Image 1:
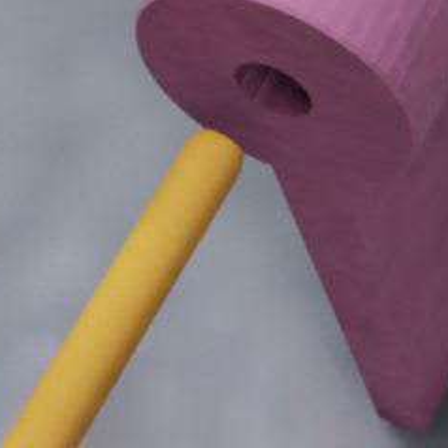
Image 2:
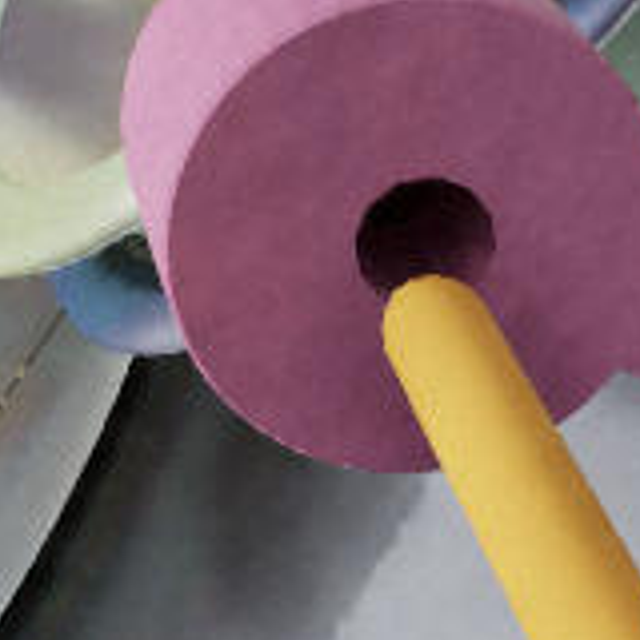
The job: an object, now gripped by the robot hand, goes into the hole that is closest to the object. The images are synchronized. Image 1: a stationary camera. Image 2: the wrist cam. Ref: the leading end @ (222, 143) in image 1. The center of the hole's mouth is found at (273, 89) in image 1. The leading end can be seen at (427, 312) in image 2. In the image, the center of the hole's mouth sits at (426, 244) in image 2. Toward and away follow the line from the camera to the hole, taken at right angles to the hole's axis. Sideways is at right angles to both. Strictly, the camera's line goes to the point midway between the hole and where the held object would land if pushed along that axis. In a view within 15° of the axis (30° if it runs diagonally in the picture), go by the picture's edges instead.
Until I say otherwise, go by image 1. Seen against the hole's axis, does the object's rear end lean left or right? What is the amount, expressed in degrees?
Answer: 2 degrees left

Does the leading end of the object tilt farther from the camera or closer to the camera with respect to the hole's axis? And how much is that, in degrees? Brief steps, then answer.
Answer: If it were straight, the object would be seen about 63° from end-on
It's seen about 73° from end-on
Its rear end leans 73 - 63 = 10° farther from the camera, so its leading end points closer to the camera
So: 10 degrees closer

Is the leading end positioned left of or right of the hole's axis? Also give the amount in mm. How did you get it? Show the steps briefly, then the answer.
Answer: Leading end at (222, 143), hole at (273, 89)
Gap along the axis ≈ 8.4 mm
Pushed straight in, it lands at (256, 80)
Its miss has a component of 19.2 px left
Scale that way ≈ 9.58 px/mm
Offset = 19.2 / 9.58 = 2.0 mm
So: 2.0 mm left
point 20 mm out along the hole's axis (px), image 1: (190, 242)
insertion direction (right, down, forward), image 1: [0.42, -0.76, 0.49]
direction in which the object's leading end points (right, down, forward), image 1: [0.49, -0.80, 0.34]
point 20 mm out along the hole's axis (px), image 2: (494, 365)
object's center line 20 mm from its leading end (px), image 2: (523, 492)
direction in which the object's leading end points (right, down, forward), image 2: [-0.38, -0.55, 0.74]
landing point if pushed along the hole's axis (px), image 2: (401, 263)
